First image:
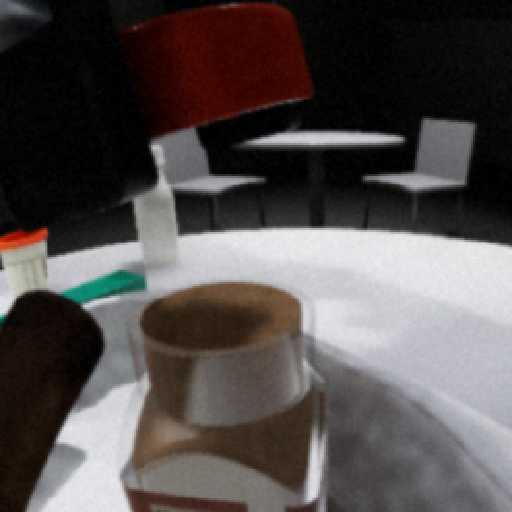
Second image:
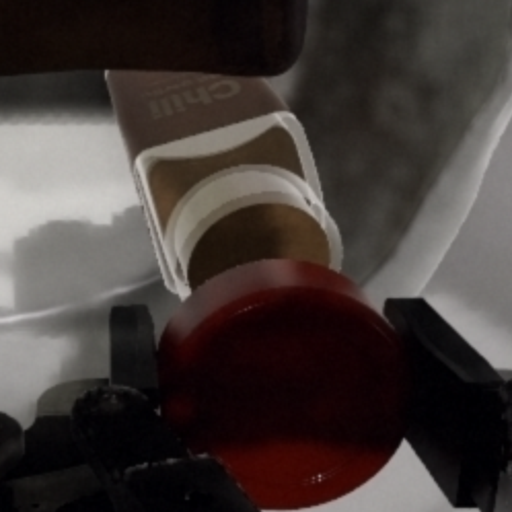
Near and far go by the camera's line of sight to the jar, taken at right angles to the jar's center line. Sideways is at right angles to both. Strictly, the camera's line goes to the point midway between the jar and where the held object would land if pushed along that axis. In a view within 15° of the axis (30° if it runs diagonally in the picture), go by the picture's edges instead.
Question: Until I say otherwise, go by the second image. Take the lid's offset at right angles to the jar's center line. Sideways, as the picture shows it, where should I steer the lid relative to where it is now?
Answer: Further right
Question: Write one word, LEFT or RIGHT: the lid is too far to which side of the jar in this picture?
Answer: LEFT
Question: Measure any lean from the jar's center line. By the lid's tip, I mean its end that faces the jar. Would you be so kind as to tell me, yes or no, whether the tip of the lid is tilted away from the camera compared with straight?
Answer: Yes
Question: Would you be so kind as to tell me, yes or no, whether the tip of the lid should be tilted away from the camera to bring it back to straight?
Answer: No
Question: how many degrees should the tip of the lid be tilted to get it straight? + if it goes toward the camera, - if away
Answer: +12°
